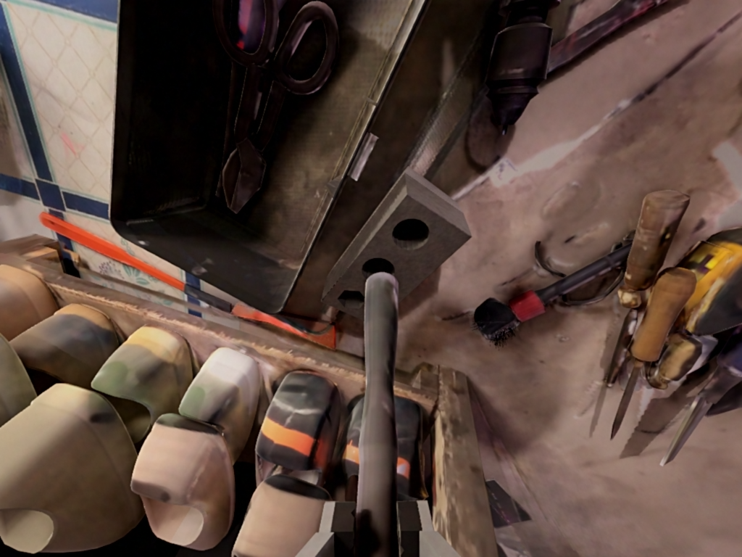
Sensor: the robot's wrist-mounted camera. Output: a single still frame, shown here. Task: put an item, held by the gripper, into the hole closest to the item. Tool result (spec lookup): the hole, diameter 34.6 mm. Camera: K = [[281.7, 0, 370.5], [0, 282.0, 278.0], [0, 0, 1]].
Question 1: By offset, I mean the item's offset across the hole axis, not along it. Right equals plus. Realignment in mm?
-5 mm
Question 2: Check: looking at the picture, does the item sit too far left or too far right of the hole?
Too far right
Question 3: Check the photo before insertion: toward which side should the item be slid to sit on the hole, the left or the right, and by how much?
The left, 5 mm
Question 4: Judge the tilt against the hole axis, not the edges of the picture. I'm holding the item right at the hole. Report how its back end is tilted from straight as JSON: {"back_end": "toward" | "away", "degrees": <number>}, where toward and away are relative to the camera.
{"back_end": "toward", "degrees": 2}
